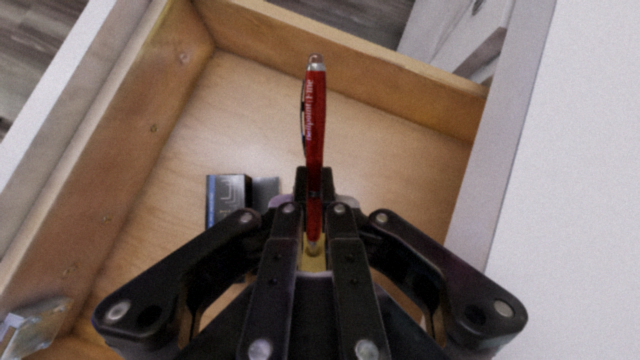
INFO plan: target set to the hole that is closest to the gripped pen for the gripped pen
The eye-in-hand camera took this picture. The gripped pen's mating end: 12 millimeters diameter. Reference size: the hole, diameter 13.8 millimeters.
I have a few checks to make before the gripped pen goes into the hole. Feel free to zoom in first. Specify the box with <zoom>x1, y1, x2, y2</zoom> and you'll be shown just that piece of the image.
<zoom>280, 200, 380, 300</zoom>
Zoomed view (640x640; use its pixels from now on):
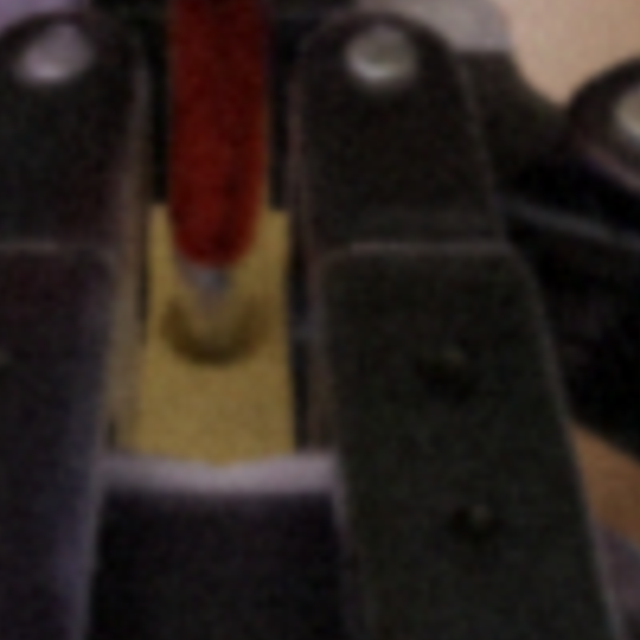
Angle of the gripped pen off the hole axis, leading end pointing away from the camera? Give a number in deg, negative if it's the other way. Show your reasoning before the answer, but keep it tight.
Leading end at (213, 338)
30 mm back along its center line: (215, 132)
If it were straight, that would be at (218, 136)
The difference has a component of 3.4 px further from the camera
At about 5.53 px/mm, that's 3.4 / 5.53 = 0.6 mm
Its back end leans asin(0.6 / 30) = 1° that way, so its leading end points nearer to the camera
Final answer: -1
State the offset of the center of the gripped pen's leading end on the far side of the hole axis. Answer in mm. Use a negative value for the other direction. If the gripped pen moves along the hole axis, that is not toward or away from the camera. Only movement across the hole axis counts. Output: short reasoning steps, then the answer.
Leading end at (213, 338), hole at (214, 325)
Gap along the axis ≈ 1.2 mm
Pushed straight in, it lands at (212, 346)
Its miss has a component of 20.4 px nearer to the camera
Scale that way ≈ 6.06 px/mm
Offset = 20.4 / 6.06 = 3.4 mm
Final answer: -3.4
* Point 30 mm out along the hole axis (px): (220, 126)
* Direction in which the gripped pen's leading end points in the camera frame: [-0.02, 0.90, 0.43]
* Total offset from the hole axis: 3.4 mm
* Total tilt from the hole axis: 1°
